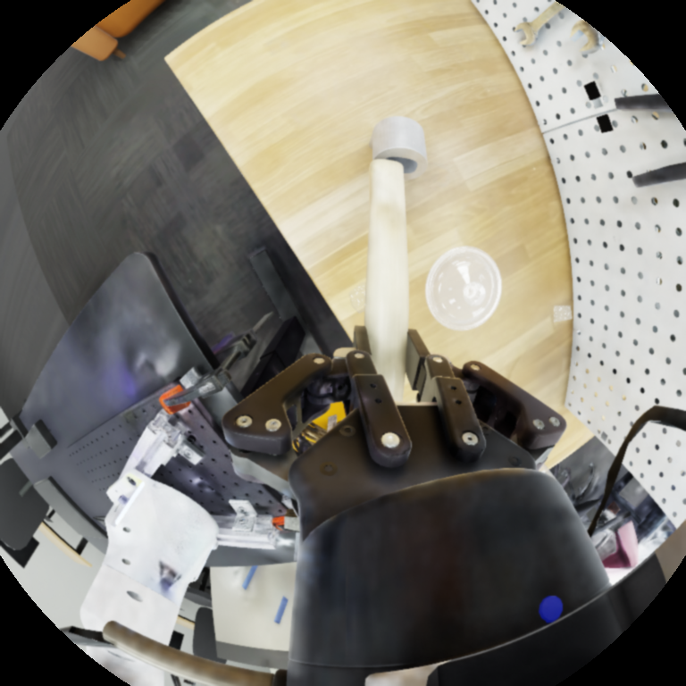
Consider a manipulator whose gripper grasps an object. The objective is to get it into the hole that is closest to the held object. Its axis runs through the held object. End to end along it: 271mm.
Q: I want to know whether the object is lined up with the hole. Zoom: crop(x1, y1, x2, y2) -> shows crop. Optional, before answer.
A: crop(300, 110, 460, 270)
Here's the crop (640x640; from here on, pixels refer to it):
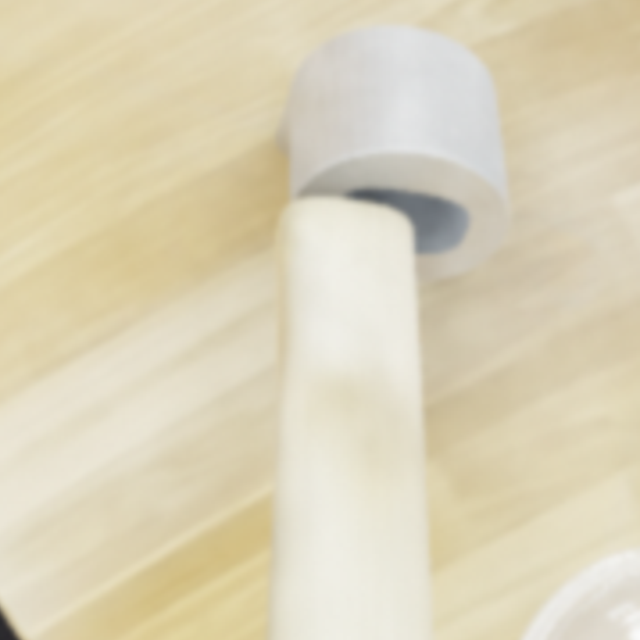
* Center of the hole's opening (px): (400, 222)
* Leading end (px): (344, 228)
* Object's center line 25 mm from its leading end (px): (346, 316)
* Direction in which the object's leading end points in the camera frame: [0.06, -0.99, 0.15]
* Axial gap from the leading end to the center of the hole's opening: 2.2 mm
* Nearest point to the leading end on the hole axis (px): (400, 229)
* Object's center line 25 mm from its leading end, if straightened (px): (345, 323)
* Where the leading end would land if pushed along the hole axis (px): (344, 220)
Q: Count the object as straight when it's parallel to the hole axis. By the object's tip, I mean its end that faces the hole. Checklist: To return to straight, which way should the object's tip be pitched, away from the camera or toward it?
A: The tip should be pitched 5.3° toward the camera.
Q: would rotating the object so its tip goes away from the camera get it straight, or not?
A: no
